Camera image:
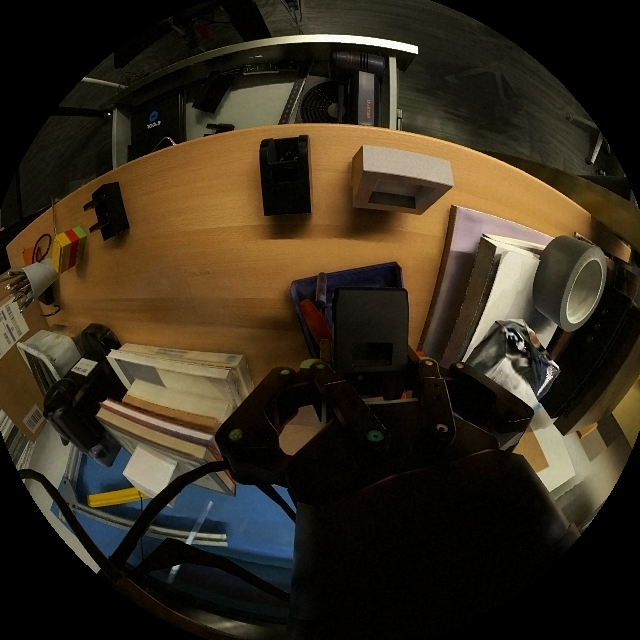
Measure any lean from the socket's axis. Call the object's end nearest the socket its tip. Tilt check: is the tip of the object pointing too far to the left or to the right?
left
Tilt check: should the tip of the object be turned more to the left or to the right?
right
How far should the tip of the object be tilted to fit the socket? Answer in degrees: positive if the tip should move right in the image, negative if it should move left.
+3°
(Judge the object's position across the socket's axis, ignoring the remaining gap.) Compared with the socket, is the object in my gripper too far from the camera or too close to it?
It's too close to the camera.
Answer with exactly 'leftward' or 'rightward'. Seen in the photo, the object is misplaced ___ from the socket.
leftward
